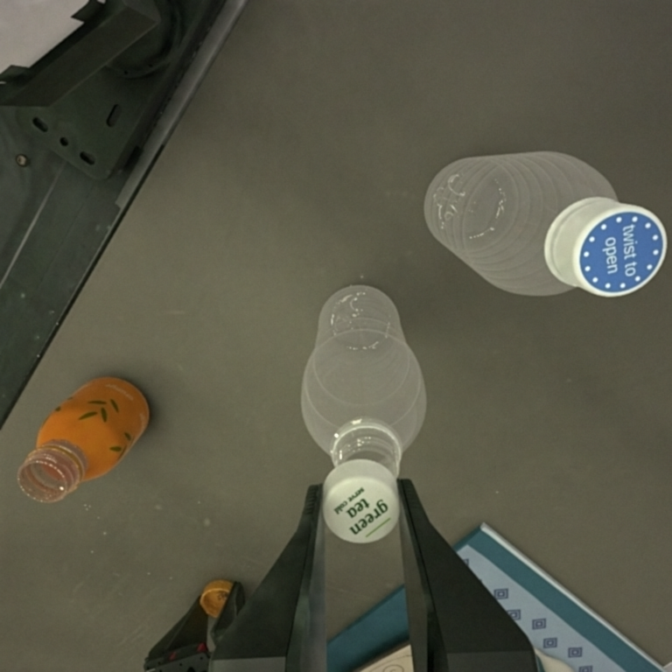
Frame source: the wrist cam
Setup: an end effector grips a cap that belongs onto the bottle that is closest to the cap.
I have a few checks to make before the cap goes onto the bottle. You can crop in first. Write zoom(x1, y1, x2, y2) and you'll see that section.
zoom(300, 410, 440, 550)
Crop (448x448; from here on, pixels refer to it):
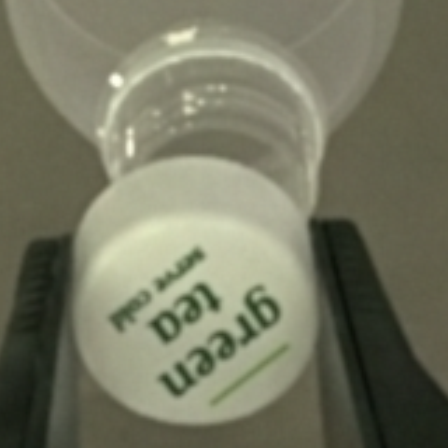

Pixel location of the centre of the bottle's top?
(215, 202)

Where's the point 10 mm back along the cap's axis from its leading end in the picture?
(195, 312)

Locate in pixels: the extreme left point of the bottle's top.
(118, 205)

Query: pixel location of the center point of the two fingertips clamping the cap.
(196, 329)

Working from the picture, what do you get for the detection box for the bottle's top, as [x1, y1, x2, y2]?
[120, 120, 310, 280]

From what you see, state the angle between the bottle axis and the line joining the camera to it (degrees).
36

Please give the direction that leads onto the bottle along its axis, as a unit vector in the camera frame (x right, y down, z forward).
[0.03, -0.34, 0.94]

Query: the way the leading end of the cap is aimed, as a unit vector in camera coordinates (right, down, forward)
[0.01, -0.28, 0.96]

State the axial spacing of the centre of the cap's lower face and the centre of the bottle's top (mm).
5.3

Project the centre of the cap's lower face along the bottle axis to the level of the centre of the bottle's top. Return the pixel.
(191, 235)

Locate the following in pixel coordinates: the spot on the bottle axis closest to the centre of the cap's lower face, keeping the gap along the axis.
(217, 228)

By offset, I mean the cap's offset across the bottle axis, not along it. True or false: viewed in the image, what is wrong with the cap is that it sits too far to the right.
False

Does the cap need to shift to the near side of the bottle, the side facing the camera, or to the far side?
near

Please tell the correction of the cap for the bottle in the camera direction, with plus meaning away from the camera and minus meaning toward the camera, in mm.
-5.0 mm
